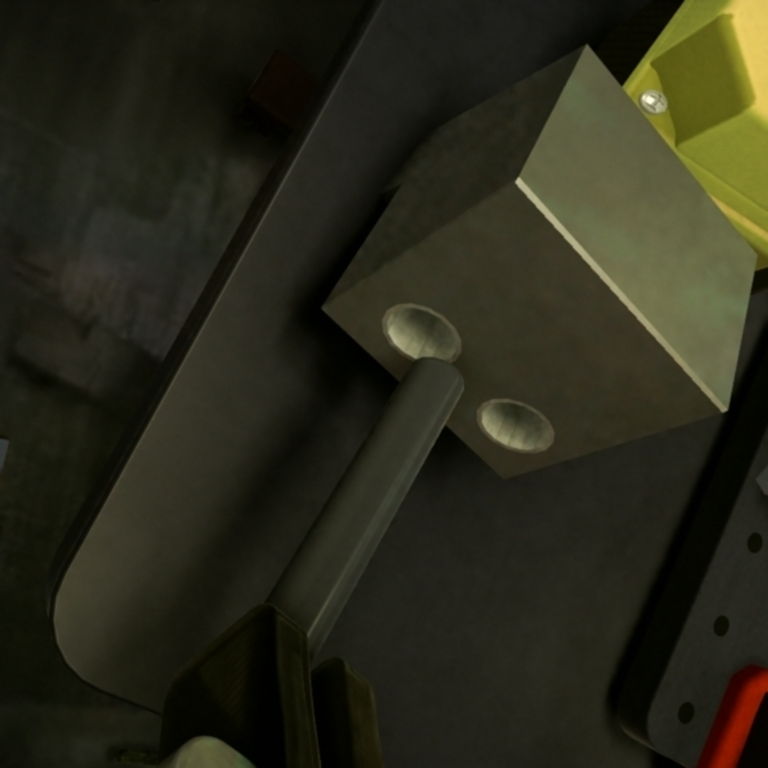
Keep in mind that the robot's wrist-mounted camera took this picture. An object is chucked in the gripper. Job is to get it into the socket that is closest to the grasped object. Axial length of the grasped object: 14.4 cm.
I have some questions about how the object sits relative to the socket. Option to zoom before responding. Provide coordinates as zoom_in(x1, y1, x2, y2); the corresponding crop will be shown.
zoom_in(300, 300, 570, 570)
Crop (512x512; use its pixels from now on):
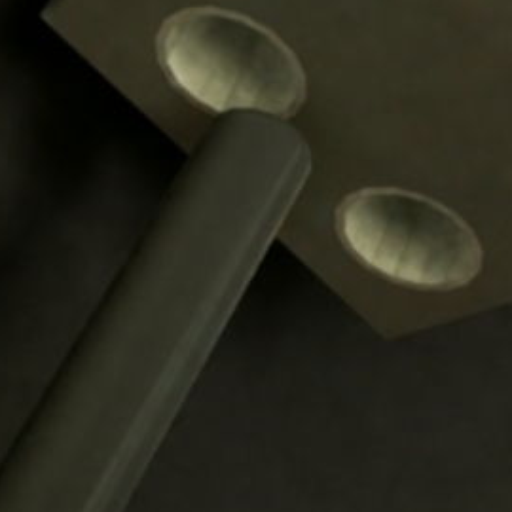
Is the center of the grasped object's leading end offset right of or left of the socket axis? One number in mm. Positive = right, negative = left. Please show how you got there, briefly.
Leading end at (267, 135), socket at (230, 68)
Gap along the axis ≈ 5.9 mm
Pushed straight in, it lands at (287, 95)
Its miss has a component of 63.5 px right
Scale that way ≈ 9.73 px/mm
Offset = 63.5 / 9.73 = 6.5 mm
Answer: +6.5
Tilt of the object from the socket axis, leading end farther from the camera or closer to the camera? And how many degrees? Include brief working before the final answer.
Leading end at (267, 135)
30 mm back along its center line: (131, 372)
If it were straight, that would be at (152, 369)
The difference has a component of 14.0 px farther from the camera
At about 5.58 px/mm, that's 14.0 / 5.58 = 2.5 mm
Its rear end leans asin(2.5 / 30) = 5° that way, so its leading end points closer to the camera
Answer: Closer, 5°
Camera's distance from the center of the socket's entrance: 16.6 cm
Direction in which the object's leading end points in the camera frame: [0.45, -0.72, 0.53]
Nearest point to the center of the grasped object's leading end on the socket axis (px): (209, 107)
